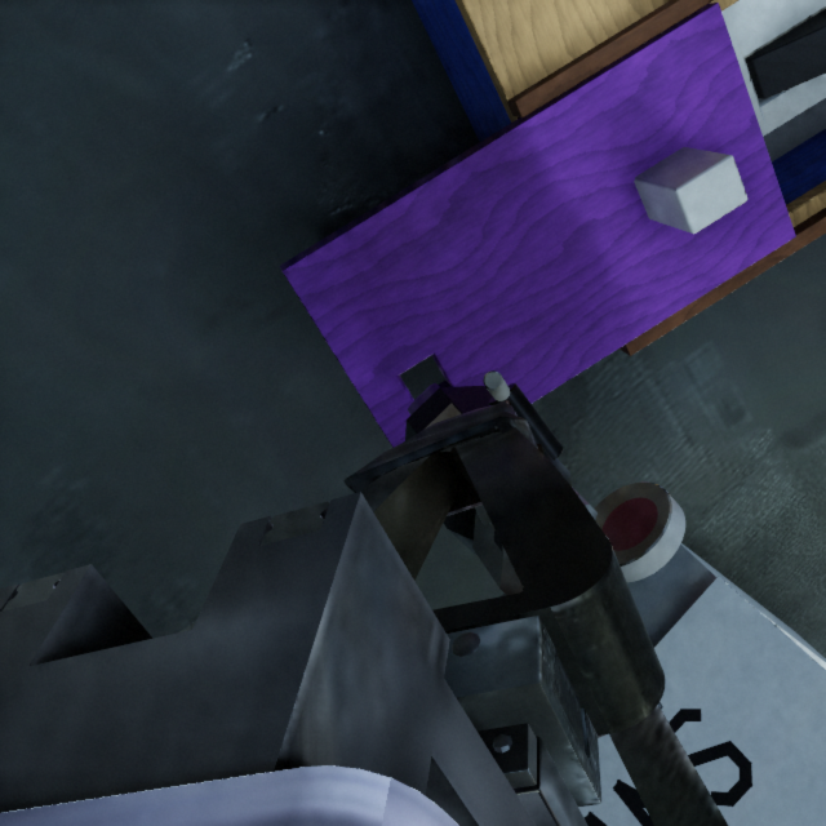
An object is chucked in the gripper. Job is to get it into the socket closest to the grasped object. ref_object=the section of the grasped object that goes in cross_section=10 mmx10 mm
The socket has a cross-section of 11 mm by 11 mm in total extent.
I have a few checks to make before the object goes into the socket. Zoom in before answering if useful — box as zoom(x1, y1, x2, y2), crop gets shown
zoom(280, 290, 460, 470)
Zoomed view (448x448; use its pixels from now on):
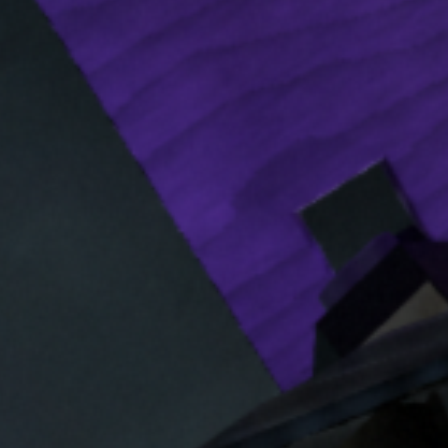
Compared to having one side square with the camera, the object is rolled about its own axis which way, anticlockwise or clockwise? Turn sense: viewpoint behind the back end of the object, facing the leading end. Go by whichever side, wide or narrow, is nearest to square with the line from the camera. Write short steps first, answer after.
Across its leading end, its midline runs from (343, 308) to (399, 254)
Square to the camera, that would run from (341, 306) to (401, 256)
So it's rolled about 5° anticlockwise
=> Anticlockwise
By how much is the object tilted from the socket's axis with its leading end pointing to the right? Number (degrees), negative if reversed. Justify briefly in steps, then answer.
Leading end at (371, 281)
10 mm back along its center line: (400, 315)
If it were straight, that would be at (399, 315)
The difference has a component of 0.8 px to the right
At about 9.58 px/mm, that's 0.8 / 9.58 = 0.1 mm
Its back end leans asin(0.1 / 10) = 1° that way, so its leading end points to the left
=> -1
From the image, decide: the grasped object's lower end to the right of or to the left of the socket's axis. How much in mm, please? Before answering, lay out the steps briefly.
Leading end at (371, 281), socket at (365, 226)
Gap along the axis ≈ 21.2 mm
Pushed straight in, it lands at (320, 216)
Its miss has a component of 45.5 px to the left
Scale that way ≈ 8.57 px/mm
Offset = 45.5 / 8.57 = 5.3 mm
=> Left, 5.3 mm
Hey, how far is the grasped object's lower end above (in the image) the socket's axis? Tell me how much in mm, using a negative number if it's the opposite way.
+1.7
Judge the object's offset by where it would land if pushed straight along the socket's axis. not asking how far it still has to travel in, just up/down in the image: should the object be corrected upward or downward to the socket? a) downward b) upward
a
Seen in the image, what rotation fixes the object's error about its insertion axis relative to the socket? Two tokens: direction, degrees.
clockwise 13
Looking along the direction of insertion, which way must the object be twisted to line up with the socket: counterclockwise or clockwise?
clockwise
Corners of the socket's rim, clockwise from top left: (297, 213), (385, 158), (431, 240), (345, 294)
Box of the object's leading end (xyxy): [318, 229, 424, 332]
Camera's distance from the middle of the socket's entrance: 26.3 cm
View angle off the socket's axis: 25°
